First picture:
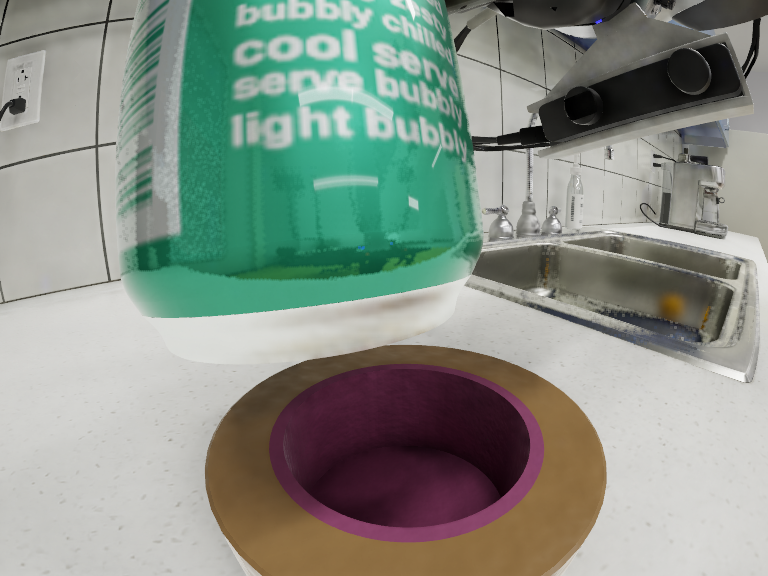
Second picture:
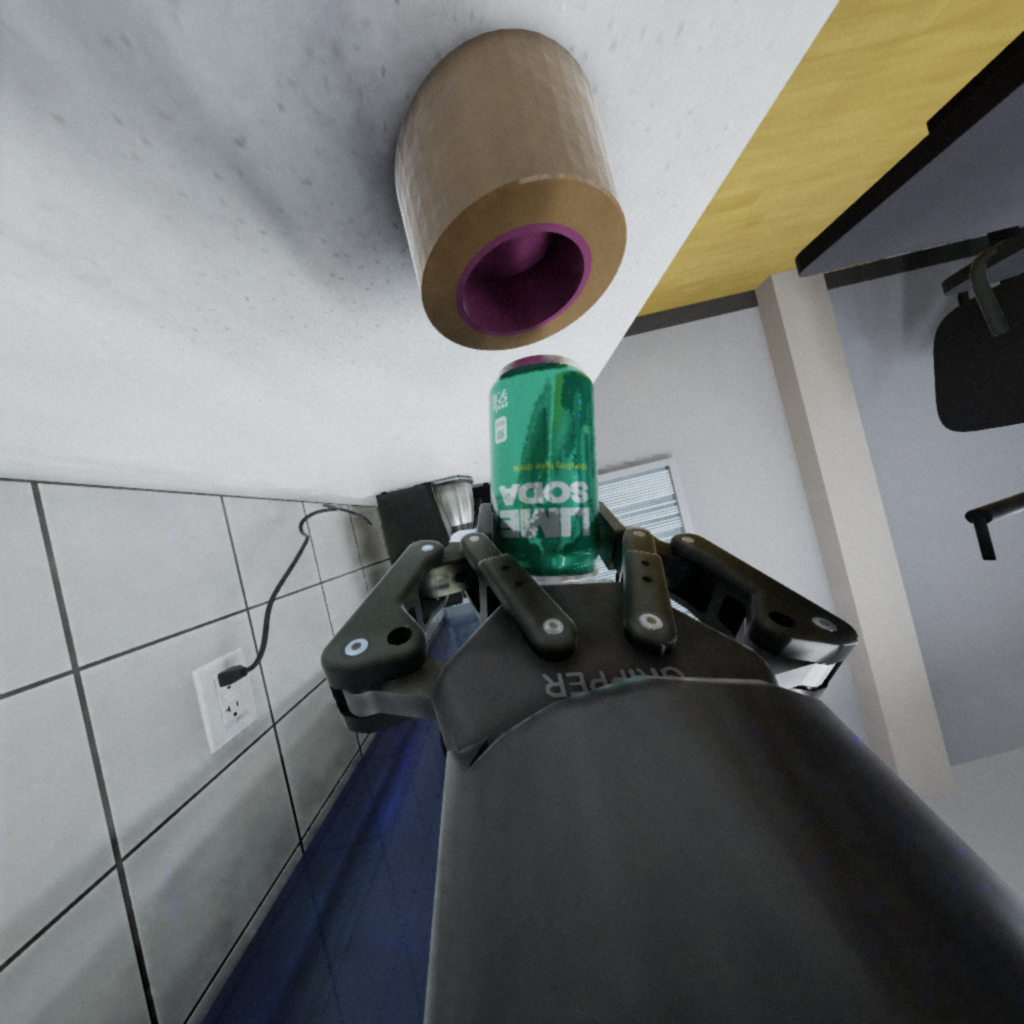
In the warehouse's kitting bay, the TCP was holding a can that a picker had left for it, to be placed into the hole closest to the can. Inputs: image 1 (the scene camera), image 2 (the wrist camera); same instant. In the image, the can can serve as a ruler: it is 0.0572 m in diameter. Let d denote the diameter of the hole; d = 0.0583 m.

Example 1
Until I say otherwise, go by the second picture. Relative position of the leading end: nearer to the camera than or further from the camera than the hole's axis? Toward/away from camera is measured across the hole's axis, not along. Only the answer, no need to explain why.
Further
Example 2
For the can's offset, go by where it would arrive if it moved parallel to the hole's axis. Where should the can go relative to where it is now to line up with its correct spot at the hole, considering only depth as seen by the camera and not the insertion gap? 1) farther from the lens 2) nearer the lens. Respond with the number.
2
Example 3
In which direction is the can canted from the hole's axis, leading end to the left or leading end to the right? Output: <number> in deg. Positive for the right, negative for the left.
11
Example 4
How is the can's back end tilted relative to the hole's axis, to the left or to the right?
Left
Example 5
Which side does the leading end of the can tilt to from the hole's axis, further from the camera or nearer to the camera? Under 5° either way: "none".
none
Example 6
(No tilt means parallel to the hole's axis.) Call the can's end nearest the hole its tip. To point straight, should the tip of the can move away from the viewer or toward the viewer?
toward
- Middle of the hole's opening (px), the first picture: [407, 428]
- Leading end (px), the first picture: [310, 322]
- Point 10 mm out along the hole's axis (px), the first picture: [408, 393]
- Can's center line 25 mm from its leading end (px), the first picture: [294, 171]
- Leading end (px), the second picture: [539, 378]
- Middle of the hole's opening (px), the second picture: [523, 291]
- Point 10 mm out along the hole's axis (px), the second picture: [528, 311]
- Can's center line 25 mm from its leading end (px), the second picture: [541, 423]
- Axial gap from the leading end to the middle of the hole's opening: 33 mm
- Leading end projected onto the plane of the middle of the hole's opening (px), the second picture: [525, 320]
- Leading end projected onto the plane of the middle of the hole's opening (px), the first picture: [327, 467]
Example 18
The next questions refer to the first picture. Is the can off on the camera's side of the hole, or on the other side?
the camera's side
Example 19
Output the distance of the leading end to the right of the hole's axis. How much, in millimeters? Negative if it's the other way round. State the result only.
-18
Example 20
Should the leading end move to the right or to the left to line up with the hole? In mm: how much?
18 mm right
